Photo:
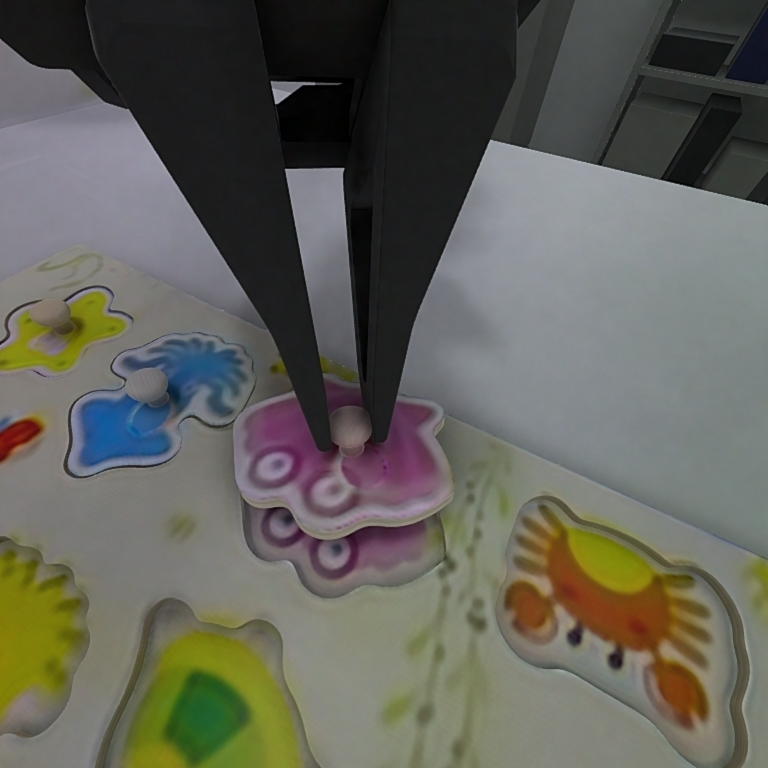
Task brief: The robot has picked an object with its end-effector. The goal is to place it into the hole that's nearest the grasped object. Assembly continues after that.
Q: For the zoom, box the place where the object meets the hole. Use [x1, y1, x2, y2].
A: [90, 260, 520, 690]
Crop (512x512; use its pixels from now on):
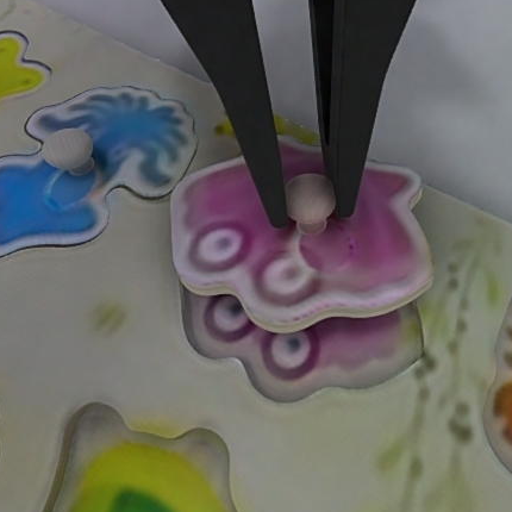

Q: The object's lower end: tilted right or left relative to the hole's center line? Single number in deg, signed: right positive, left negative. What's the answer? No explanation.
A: 1

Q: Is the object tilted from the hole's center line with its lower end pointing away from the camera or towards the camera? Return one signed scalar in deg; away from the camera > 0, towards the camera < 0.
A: -13

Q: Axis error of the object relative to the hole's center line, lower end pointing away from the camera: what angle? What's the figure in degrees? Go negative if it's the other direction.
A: -13

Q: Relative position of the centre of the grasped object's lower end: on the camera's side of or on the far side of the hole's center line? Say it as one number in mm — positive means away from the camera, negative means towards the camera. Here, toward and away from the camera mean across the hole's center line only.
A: 8

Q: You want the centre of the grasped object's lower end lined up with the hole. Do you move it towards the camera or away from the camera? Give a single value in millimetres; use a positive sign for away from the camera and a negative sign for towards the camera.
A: -8
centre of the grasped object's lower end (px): (301, 223)
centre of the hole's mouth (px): (301, 277)
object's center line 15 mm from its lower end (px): (296, 177)
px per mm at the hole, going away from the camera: 3.8
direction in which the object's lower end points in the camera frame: [0.00, 0.77, 0.64]
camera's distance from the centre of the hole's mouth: 11.4 cm

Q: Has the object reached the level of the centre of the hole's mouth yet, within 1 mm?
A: no
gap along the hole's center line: 13 mm
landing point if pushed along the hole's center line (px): (303, 247)
